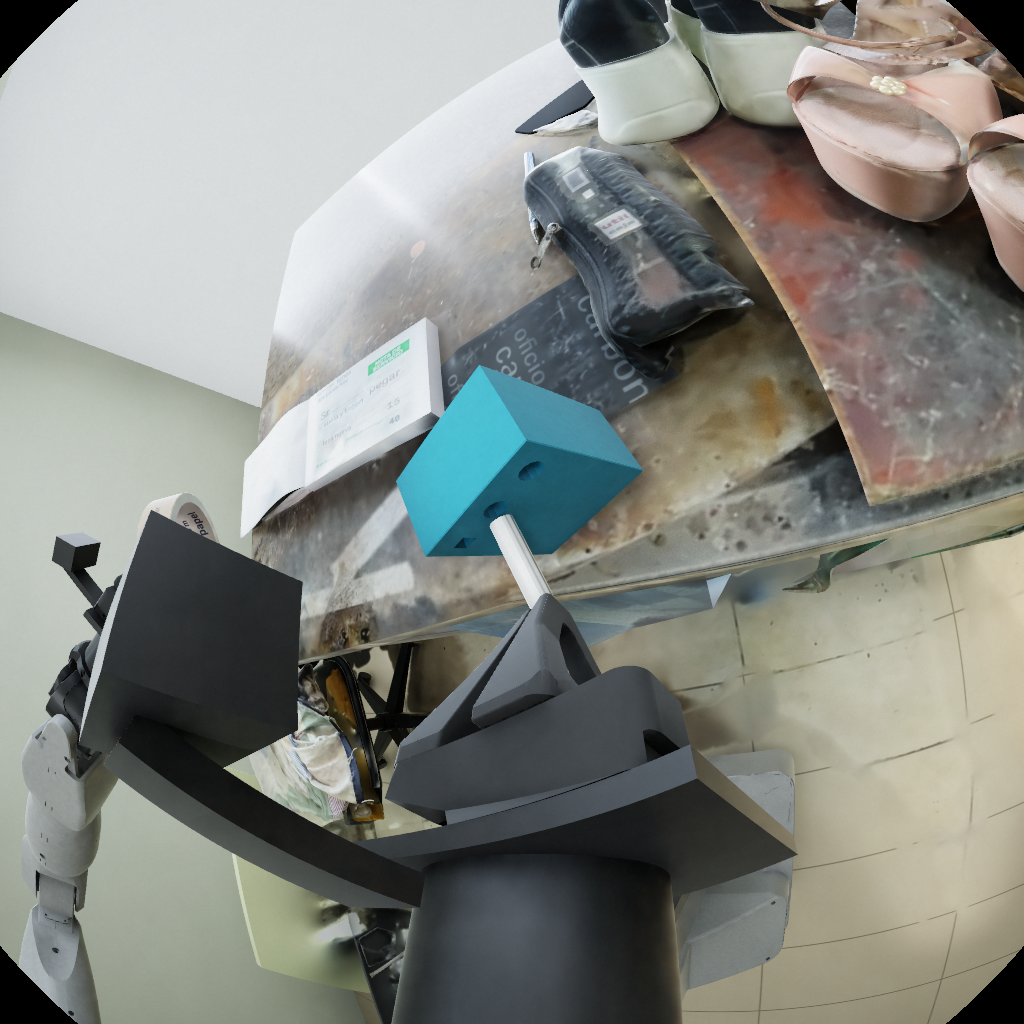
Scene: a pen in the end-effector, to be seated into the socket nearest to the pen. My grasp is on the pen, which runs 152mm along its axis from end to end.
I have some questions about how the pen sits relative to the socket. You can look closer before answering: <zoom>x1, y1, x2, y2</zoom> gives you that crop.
<zoom>450, 460, 580, 590</zoom>
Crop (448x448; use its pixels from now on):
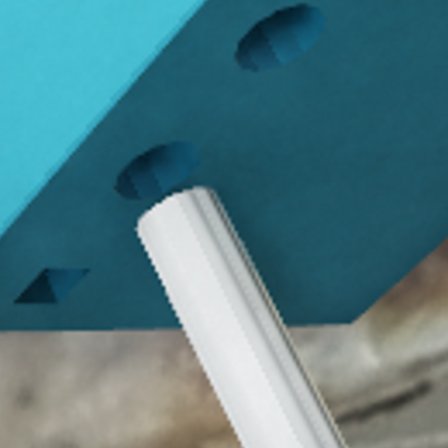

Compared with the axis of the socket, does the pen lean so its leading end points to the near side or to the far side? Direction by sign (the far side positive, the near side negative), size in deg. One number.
-5

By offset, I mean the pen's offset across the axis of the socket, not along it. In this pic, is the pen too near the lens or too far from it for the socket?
Too far

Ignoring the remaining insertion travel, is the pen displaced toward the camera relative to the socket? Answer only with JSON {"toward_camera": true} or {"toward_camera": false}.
{"toward_camera": false}

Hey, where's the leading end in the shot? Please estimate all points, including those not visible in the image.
(176, 212)

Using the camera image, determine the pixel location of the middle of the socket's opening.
(158, 170)

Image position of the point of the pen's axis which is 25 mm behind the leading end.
(271, 400)

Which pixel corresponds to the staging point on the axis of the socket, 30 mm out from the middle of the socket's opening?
(270, 388)

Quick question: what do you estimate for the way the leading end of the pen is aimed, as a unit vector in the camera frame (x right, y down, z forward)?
[-0.43, -0.82, 0.38]

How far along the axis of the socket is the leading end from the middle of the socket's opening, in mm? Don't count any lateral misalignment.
4.9 mm

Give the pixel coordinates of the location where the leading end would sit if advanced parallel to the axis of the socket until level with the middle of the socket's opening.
(159, 178)

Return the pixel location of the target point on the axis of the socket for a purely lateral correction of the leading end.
(175, 204)
